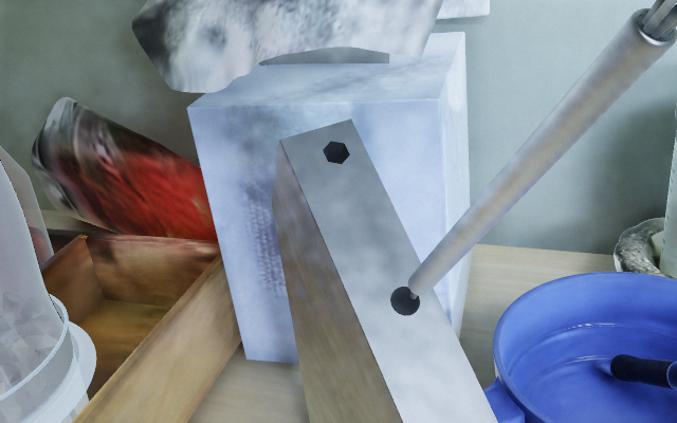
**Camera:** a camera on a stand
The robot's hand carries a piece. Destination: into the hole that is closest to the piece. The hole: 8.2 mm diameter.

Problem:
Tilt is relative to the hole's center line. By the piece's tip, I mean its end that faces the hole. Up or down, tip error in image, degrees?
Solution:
Down 2°
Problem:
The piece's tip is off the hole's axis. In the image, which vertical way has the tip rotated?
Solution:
Down
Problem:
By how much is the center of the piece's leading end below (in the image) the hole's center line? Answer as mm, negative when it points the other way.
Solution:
-0.1
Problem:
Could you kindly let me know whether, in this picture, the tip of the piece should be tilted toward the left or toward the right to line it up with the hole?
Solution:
The tip should be tilted toward the right.
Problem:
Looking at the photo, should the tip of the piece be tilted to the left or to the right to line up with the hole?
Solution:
To the right.
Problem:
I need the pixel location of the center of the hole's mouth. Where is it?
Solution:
[405, 301]
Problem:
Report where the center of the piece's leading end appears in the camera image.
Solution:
[412, 291]
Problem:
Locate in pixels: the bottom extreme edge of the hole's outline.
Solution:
[405, 315]
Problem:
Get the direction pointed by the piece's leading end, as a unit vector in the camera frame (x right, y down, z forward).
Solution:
[-0.19, 0.43, 0.88]
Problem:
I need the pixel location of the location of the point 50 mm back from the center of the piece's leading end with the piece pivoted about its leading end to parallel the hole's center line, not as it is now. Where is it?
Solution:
[478, 213]
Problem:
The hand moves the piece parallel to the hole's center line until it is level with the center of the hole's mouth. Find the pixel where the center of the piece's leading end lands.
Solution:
[405, 300]
